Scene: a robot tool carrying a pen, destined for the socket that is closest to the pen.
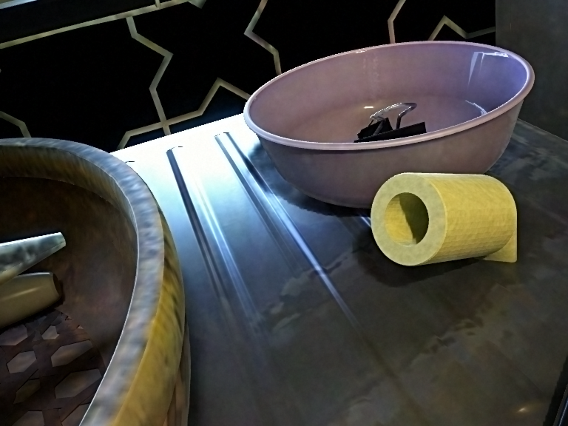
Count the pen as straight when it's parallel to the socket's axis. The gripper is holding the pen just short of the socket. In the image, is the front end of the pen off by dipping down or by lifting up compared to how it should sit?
up
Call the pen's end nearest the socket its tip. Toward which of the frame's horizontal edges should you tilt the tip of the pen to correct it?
Toward the bottom edge
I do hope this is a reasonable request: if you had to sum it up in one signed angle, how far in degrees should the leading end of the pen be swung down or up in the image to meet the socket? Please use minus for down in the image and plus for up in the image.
-18°
